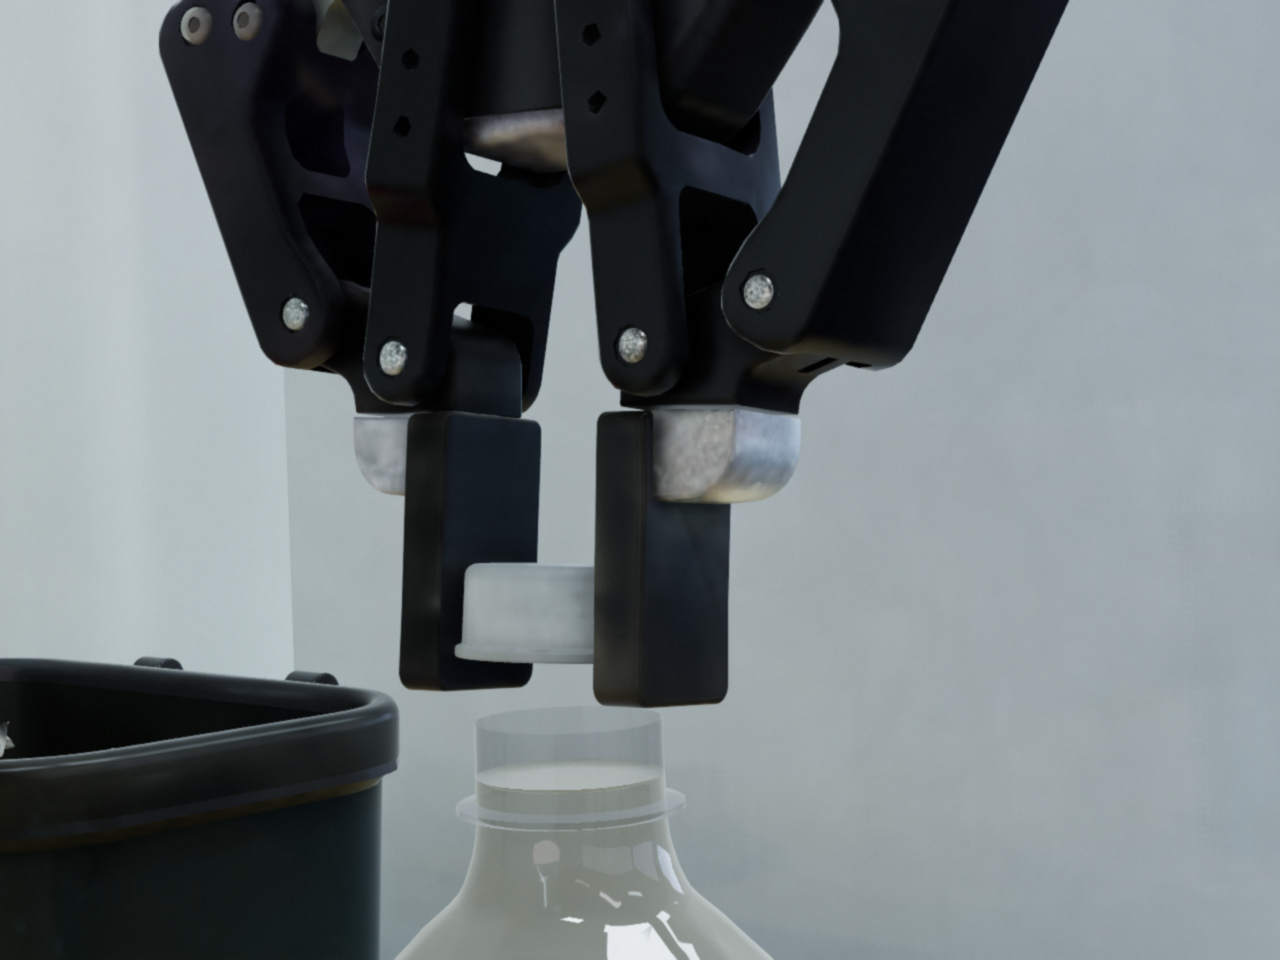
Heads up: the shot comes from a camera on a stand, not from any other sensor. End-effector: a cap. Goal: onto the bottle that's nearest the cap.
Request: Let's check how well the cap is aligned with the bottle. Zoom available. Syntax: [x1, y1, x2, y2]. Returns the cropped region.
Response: [330, 470, 710, 850]
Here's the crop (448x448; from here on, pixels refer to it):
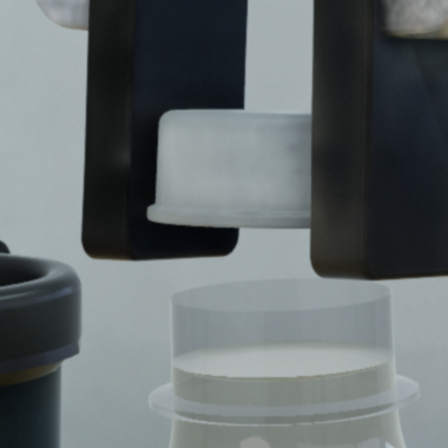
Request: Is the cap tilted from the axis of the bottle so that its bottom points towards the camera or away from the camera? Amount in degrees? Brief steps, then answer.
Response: If it were straight, the cap would be seen about 83° from end-on
It's seen about 87° from end-on
Its back end leans 87 - 83 = 4° away from the camera, so its bottom points towards the camera
So: 4° towards
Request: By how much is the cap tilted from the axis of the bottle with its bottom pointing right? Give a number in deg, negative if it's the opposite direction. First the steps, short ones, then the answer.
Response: Bottom at (277, 221)
10 mm back along its center line: (278, 132)
If it were straight, that would be at (274, 133)
The difference has a component of 4.2 px right
At about 8.85 px/mm, that's 4.2 / 8.85 = 0.5 mm
Its back end leans asin(0.5 / 10) = 3° that way, so its bottom points left
So: -3
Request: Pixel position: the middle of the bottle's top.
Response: (283, 358)
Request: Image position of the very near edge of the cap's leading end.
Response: (277, 228)
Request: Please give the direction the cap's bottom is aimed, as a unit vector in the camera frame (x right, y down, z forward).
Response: [-0.01, 1.00, -0.02]
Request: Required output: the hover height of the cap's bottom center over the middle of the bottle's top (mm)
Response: 15.6
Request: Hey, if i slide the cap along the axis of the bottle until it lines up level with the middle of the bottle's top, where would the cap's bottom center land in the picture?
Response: (281, 358)
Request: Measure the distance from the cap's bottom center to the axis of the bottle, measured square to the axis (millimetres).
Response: 0.3
